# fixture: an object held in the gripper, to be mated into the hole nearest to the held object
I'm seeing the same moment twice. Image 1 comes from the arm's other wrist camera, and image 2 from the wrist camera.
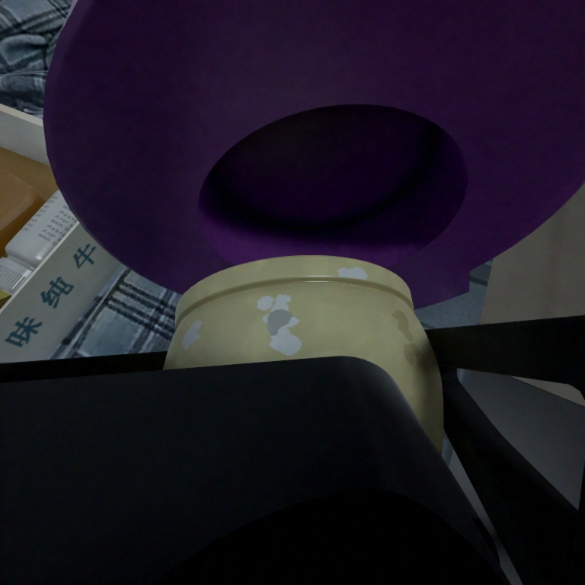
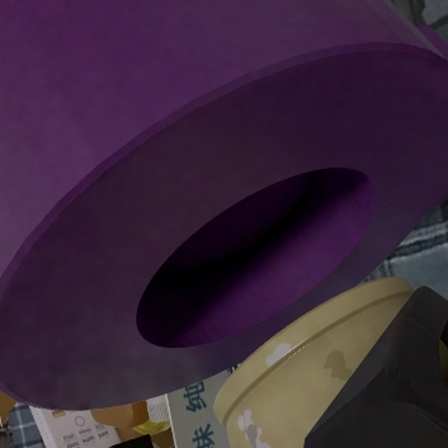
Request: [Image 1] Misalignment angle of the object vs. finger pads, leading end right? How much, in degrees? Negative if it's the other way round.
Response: 0
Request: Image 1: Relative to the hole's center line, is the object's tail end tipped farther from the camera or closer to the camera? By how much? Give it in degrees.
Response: 0°
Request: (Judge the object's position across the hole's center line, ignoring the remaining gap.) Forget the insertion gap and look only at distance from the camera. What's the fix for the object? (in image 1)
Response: Move it toward the camera.
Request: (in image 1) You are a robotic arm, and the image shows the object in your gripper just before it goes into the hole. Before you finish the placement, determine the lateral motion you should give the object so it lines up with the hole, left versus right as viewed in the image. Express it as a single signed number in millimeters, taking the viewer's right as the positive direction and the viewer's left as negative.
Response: +14.0 mm
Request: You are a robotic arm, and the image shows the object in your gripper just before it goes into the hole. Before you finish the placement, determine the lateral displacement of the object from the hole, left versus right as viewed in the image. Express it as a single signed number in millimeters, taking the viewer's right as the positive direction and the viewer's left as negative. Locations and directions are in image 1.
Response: -14.0 mm
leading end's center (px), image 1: [293, 313]
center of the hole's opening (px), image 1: [329, 223]
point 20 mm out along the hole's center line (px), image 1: [337, 280]
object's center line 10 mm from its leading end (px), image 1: [296, 343]
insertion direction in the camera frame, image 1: [-0.07, -0.90, 0.44]
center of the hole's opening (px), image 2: [266, 267]
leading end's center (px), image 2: [313, 347]
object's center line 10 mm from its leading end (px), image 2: [331, 373]
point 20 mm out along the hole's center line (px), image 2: [303, 322]
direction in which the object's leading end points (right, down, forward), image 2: [-0.55, -0.77, 0.32]
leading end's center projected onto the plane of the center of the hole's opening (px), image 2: [275, 290]
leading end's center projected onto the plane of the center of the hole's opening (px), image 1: [289, 252]
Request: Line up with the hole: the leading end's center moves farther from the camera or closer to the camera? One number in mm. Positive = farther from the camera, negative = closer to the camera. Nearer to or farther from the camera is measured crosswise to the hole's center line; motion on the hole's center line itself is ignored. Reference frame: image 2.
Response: -19.7
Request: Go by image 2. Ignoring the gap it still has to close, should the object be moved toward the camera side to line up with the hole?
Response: Yes
